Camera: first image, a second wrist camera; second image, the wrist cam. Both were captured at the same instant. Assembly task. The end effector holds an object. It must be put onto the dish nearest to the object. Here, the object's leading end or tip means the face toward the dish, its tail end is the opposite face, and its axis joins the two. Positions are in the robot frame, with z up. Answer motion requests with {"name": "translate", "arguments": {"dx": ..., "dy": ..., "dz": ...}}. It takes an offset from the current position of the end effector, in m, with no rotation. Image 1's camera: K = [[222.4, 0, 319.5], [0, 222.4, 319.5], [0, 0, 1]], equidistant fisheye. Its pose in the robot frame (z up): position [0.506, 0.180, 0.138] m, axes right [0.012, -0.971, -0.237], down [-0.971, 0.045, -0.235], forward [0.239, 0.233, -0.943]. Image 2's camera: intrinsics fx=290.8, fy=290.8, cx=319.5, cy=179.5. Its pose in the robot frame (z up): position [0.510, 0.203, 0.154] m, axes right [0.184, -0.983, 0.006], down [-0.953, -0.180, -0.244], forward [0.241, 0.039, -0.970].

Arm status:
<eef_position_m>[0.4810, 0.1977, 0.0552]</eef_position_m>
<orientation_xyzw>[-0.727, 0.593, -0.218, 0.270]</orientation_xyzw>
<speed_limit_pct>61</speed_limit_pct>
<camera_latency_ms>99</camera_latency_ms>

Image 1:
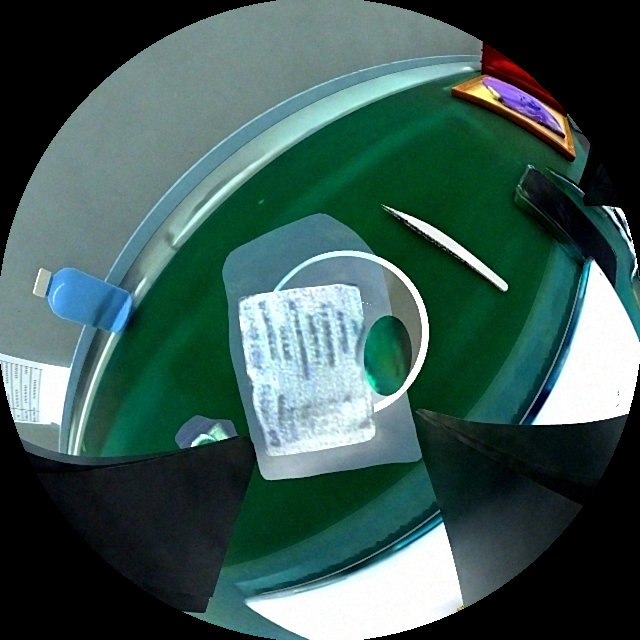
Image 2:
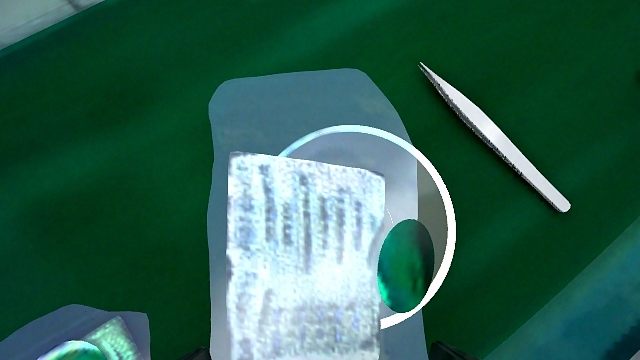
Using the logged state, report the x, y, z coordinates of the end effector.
[0.4810, 0.1977, 0.0552]
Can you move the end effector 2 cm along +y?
{"name": "translate", "arguments": {"dx": 0.0000, "dy": 0.0200, "dz": 0.0000}}
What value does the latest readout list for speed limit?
61%
